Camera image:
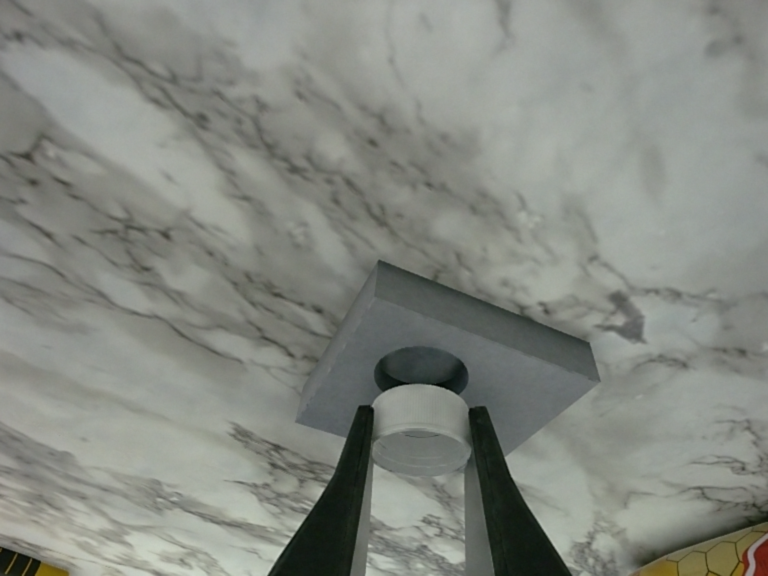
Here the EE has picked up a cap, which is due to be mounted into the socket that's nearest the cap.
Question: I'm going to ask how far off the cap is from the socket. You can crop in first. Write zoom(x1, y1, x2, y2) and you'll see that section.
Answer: zoom(330, 300, 520, 490)
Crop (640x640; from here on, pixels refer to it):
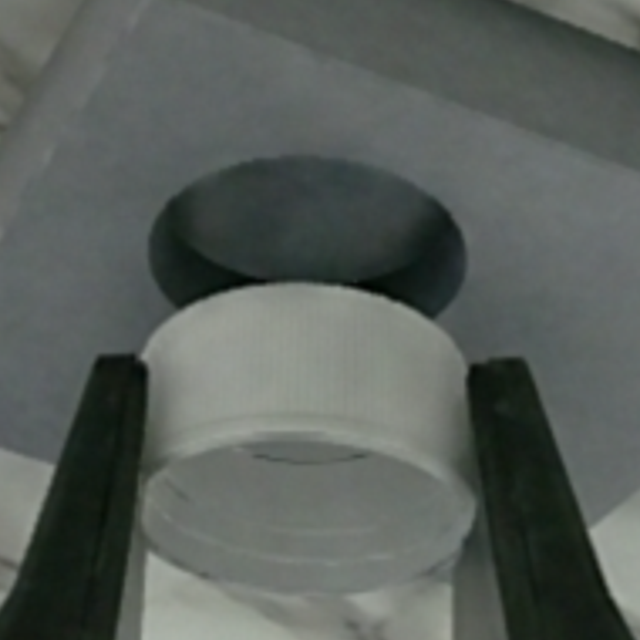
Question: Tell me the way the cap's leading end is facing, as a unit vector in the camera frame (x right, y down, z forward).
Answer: [0.06, -0.73, 0.68]
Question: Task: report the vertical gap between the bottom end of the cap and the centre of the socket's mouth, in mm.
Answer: 15.5 mm
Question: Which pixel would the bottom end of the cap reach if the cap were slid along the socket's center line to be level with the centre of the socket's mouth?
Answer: [306, 234]
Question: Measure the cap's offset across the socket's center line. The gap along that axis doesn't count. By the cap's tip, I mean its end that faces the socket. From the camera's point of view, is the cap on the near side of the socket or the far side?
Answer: The near side.
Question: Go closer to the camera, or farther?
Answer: Farther.
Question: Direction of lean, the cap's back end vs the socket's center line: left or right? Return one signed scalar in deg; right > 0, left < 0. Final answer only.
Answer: 0.4
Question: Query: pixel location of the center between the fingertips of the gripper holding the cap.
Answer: [297, 467]
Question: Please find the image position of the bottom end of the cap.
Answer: [302, 367]
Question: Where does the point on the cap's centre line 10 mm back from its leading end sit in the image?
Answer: [301, 468]
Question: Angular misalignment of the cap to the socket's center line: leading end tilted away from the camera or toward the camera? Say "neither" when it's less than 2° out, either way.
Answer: Toward
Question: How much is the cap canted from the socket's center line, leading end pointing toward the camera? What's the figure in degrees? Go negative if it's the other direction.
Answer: 3.8
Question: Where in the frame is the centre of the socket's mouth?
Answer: [306, 261]
